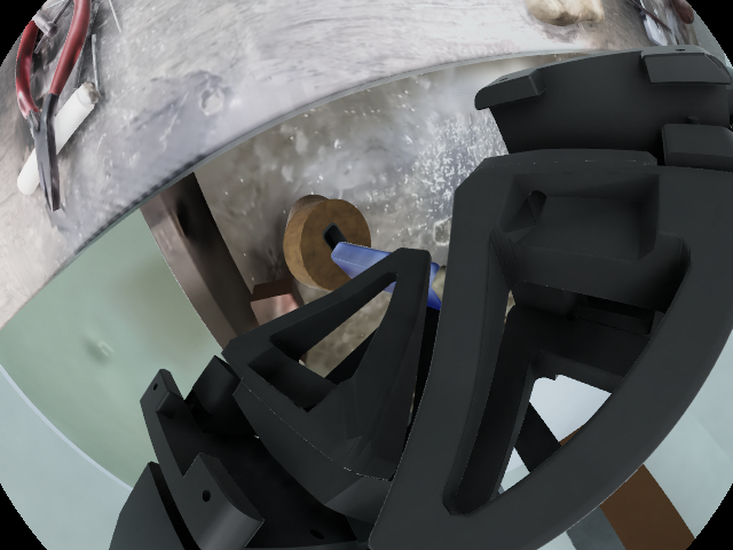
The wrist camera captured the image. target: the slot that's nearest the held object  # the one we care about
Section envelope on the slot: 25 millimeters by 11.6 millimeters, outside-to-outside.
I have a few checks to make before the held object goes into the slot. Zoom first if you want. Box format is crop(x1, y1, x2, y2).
crop(230, 120, 450, 340)
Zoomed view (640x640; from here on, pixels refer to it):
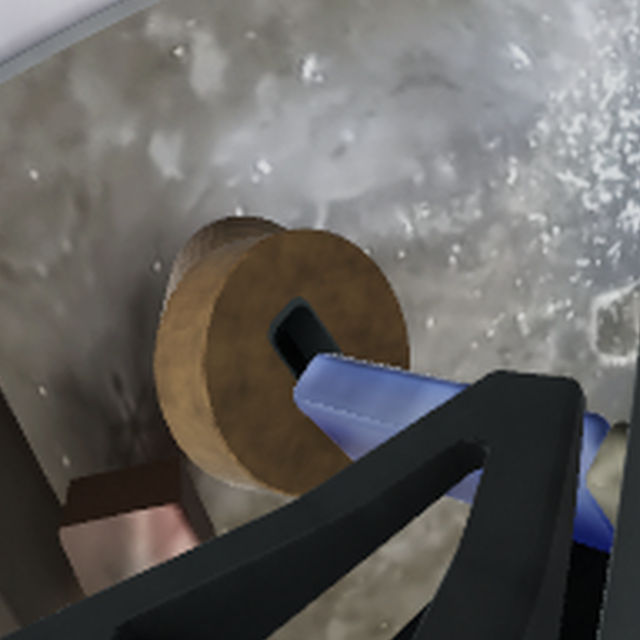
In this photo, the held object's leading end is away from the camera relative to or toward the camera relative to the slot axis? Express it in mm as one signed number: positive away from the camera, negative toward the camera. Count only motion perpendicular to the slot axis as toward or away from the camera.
-12.1
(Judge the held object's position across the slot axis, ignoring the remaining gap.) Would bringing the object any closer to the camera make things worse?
Yes
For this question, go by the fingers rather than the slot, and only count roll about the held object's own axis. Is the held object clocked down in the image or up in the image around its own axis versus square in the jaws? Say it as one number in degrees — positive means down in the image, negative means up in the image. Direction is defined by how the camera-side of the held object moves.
+8
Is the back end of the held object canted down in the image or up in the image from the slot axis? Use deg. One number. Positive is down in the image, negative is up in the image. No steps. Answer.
+9
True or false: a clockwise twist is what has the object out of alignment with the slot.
False
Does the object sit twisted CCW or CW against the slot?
It sits twisted 11° CCW.
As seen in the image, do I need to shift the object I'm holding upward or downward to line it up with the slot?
upward
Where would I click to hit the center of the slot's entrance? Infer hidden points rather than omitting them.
(317, 362)
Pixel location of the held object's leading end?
(336, 409)
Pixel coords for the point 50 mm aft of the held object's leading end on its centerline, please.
(562, 476)
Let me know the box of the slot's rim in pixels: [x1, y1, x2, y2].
[274, 306, 357, 418]
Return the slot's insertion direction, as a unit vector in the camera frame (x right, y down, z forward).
[-0.71, -0.07, 0.70]
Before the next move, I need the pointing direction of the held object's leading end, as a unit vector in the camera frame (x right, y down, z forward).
[-0.68, -0.22, 0.69]
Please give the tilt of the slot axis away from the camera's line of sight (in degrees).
40°
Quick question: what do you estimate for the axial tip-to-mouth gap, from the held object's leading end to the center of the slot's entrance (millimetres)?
20.2 mm
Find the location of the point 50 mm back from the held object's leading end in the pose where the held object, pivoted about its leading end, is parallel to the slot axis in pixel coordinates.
(571, 422)
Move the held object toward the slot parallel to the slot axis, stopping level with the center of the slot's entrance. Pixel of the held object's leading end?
(270, 405)
